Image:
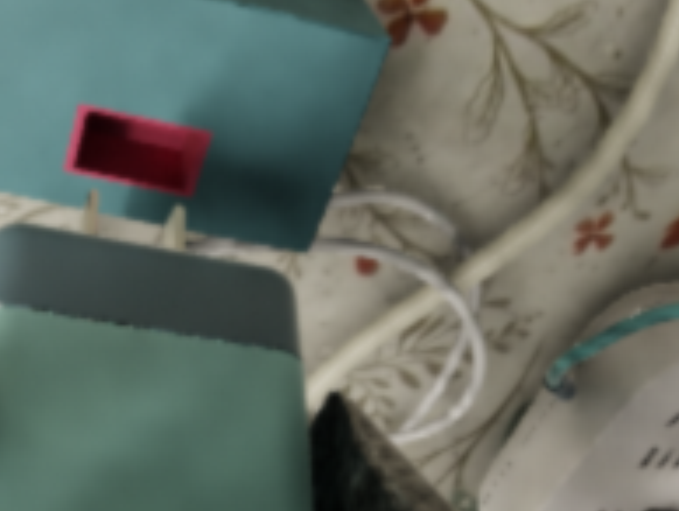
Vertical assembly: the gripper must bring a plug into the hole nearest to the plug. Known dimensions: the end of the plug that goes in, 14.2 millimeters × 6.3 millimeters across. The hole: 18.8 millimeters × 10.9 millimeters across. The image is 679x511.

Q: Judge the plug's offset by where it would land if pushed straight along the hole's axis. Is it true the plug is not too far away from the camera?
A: No
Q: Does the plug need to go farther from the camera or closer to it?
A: Closer to the camera, by 1.1 mm.
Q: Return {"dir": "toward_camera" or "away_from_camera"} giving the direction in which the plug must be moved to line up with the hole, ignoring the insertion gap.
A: {"dir": "toward_camera"}
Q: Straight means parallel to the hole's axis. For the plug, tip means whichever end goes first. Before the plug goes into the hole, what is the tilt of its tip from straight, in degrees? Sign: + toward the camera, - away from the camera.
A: +16°
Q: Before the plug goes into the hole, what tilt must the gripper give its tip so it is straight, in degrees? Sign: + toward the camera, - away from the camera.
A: -16°
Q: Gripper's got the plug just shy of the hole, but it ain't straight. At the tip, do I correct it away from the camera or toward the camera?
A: Away
